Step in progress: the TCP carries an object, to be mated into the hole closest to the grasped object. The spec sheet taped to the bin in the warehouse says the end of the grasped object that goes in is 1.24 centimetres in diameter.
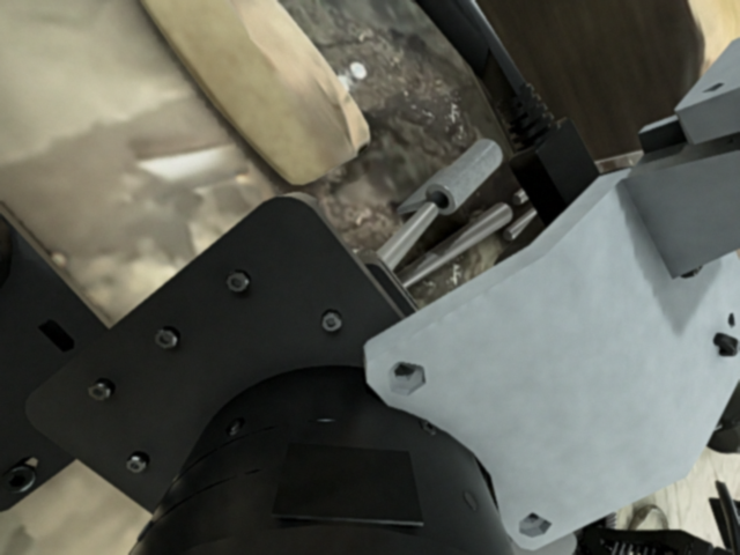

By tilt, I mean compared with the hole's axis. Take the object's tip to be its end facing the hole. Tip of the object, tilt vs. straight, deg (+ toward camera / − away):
-7°

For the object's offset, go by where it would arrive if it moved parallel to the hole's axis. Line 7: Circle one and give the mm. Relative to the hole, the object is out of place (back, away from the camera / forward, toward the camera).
Back, away from the camera, 5.6 mm

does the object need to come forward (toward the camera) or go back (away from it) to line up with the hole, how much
forward, 5.6 mm

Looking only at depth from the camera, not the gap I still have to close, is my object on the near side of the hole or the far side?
It's on the far side.
